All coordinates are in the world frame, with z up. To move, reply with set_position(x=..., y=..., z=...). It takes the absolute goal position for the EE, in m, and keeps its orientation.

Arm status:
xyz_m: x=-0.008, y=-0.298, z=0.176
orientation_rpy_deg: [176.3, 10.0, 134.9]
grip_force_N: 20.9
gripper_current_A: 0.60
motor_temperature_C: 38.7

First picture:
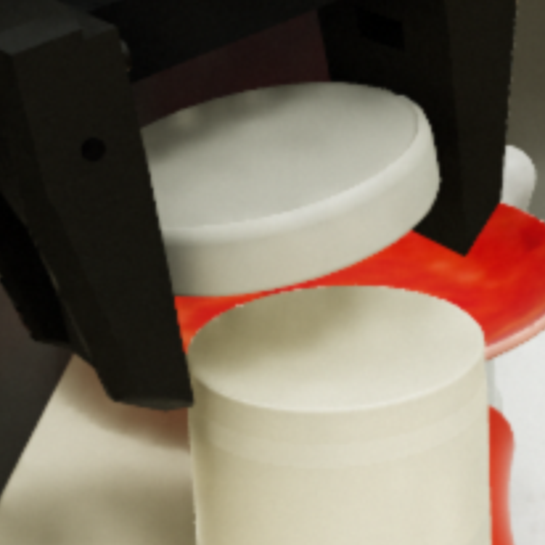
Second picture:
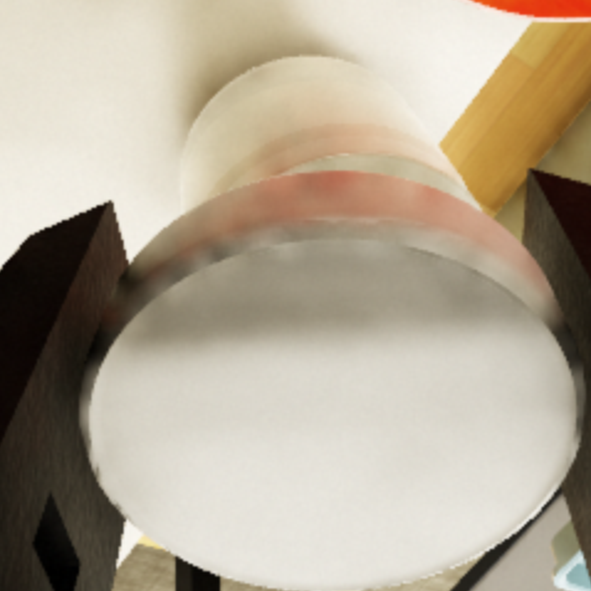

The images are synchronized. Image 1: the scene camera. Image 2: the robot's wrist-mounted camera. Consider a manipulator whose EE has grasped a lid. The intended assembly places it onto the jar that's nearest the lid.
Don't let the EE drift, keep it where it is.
set_position(x=-0.008, y=-0.298, z=0.176)
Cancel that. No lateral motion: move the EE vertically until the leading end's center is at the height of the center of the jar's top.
set_position(x=-0.008, y=-0.298, z=0.158)
